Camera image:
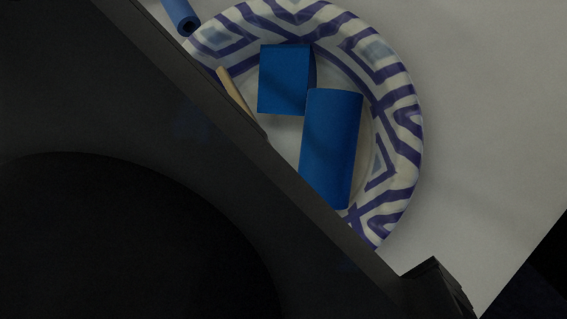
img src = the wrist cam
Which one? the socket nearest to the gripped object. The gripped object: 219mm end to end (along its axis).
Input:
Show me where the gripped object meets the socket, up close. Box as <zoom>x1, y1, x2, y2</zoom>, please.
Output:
<zoom>130, 10, 260, 140</zoom>
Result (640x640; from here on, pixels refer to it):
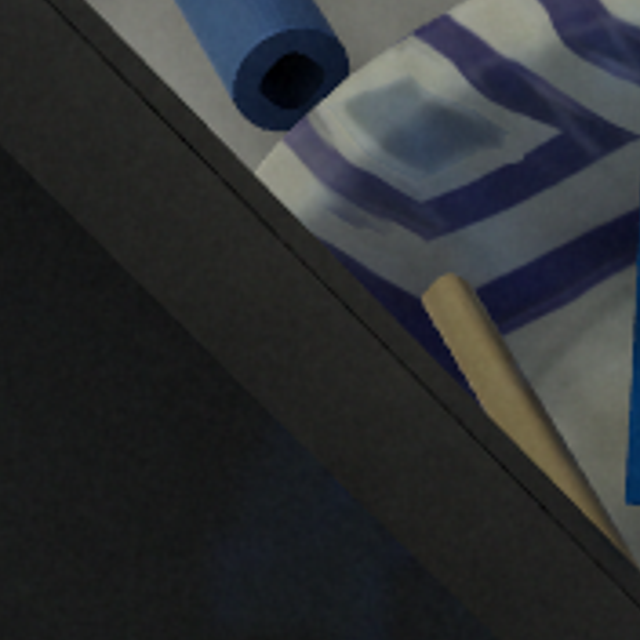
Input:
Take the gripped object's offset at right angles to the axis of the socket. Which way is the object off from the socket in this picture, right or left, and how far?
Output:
Right, 2.5 mm
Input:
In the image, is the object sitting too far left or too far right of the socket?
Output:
Right
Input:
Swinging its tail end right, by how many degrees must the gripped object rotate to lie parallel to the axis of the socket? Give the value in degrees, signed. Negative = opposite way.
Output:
1
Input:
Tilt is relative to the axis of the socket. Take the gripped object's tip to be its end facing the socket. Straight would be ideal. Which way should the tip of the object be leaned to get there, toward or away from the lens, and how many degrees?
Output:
Toward the lens, 4°
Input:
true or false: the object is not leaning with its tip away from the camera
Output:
false
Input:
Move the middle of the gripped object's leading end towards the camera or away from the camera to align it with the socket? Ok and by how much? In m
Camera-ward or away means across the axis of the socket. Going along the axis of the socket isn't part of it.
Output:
0.0006 m away
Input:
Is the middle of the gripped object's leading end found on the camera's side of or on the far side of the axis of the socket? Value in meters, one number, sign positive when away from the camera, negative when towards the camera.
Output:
-0.0006
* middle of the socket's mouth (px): (292, 81)
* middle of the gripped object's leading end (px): (446, 292)
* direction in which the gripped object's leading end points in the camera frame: [-0.47, -0.76, 0.45]
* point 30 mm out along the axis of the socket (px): (393, 249)
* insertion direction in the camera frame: [-0.49, -0.78, 0.38]
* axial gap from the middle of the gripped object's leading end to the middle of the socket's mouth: 0.0396 m
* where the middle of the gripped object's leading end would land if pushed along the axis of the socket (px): (308, 67)
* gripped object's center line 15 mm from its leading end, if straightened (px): (504, 387)
